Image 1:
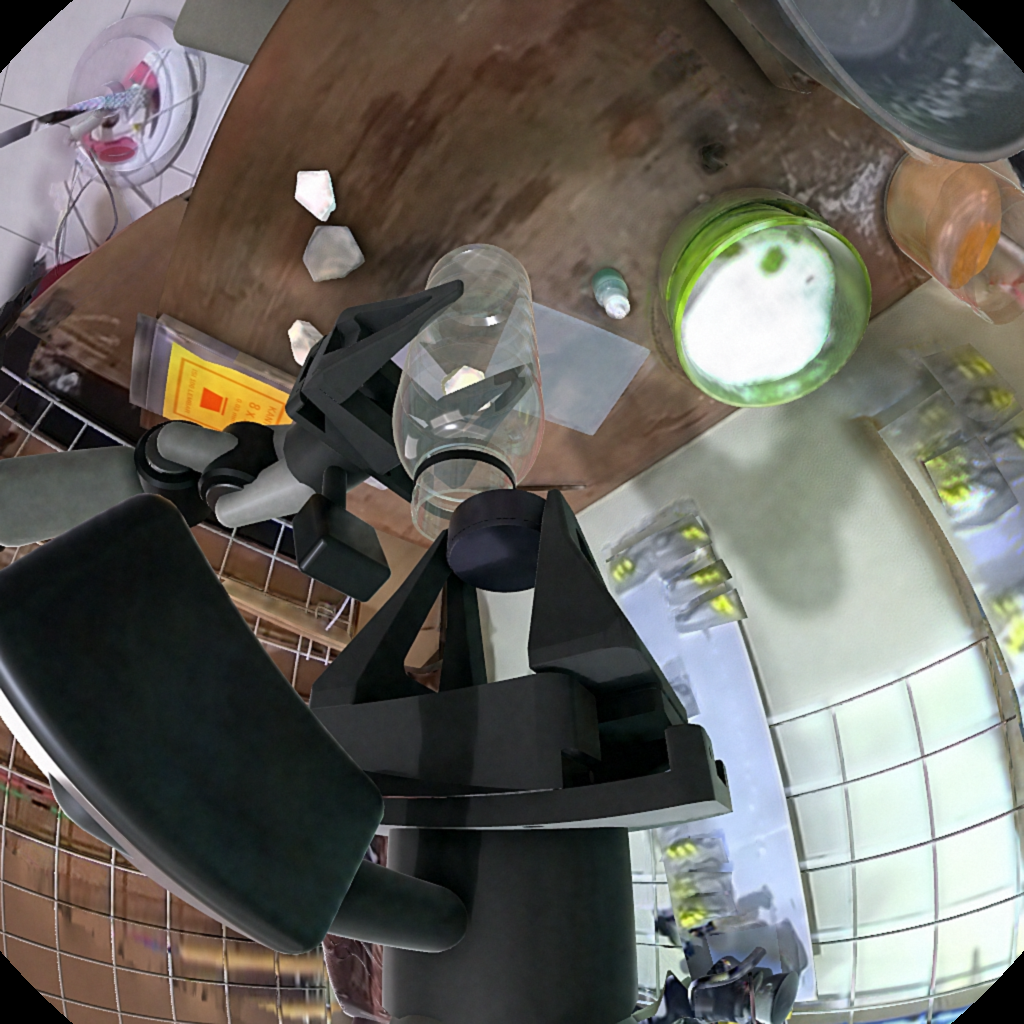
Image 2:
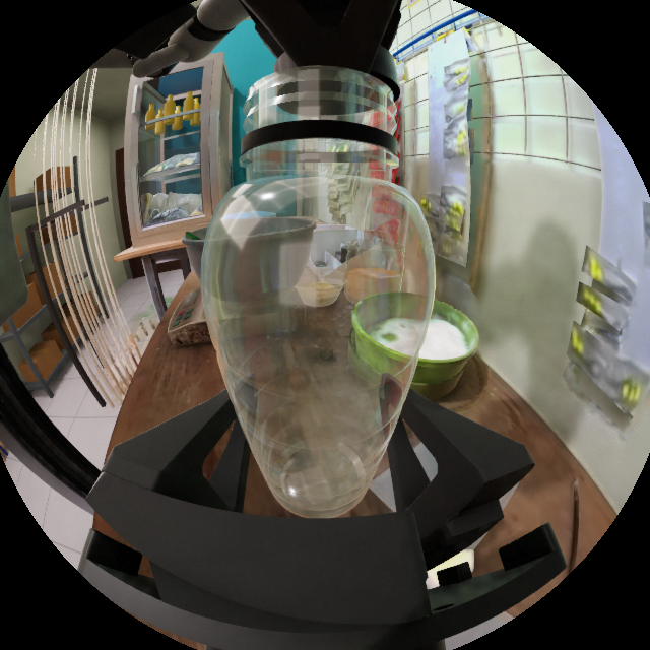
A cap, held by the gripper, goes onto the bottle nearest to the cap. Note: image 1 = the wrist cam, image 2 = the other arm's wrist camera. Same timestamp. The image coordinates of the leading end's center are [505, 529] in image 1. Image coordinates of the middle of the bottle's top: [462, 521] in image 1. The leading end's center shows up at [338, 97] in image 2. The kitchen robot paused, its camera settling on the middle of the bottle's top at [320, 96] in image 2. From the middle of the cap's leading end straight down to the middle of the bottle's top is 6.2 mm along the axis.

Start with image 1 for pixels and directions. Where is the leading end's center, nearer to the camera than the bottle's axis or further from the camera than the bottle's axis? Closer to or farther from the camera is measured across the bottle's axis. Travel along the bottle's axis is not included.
Nearer

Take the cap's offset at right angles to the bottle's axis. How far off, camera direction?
5 mm too close to the camera.

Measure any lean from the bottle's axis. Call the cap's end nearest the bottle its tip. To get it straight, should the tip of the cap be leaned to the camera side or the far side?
Lean it 7° to the camera side.
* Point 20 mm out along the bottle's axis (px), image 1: [459, 570]
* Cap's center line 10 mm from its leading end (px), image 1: [505, 552]
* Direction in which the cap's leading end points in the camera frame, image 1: [-0.02, -0.73, 0.68]
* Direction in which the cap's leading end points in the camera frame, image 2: [0.09, 0.88, 0.46]
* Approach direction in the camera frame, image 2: [-0.01, 0.85, 0.52]
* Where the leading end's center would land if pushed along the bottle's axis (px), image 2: [337, 113]
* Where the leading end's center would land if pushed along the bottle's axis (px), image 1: [505, 514]
